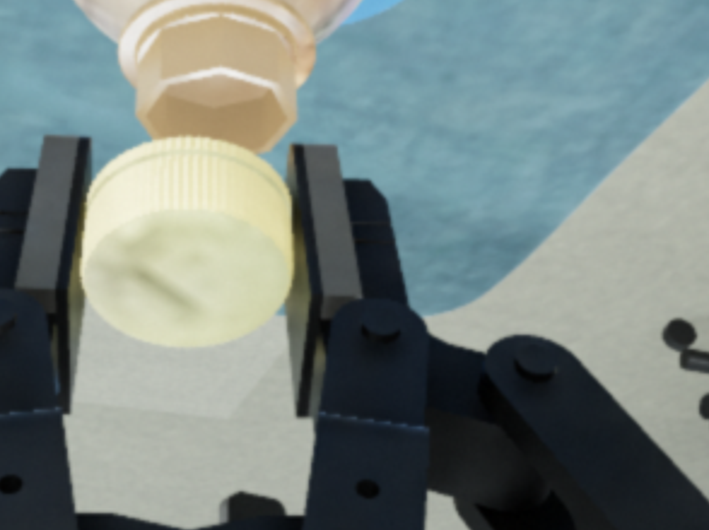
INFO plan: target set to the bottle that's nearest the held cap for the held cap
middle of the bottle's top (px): (216, 117)
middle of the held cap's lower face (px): (189, 213)
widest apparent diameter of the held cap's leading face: 207 px
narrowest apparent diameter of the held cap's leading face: 148 px
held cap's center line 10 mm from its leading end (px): (188, 262)
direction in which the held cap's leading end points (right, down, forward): [-0.04, -0.69, 0.73]
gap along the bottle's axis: 18.8 mm
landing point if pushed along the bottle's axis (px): (189, 110)
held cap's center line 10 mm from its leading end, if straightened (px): (188, 272)

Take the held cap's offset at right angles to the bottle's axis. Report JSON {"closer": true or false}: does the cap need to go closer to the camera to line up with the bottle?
{"closer": false}

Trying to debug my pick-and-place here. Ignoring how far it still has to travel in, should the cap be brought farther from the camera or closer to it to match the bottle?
Farther

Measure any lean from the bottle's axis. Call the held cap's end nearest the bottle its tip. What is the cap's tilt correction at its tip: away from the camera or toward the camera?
The tip needs 14° toward the camera.
